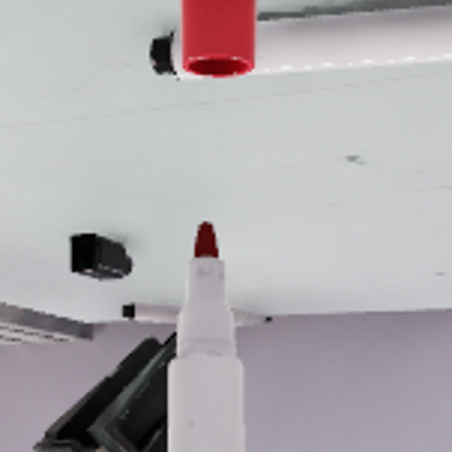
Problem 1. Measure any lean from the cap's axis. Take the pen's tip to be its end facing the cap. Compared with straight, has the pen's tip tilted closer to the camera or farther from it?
Farther from the camera.
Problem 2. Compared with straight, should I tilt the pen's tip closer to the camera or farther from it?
Closer to the camera.
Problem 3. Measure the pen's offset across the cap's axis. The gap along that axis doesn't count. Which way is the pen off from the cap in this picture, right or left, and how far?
Left, 2 mm
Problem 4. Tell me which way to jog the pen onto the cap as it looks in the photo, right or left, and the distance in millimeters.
Right, 2 millimeters
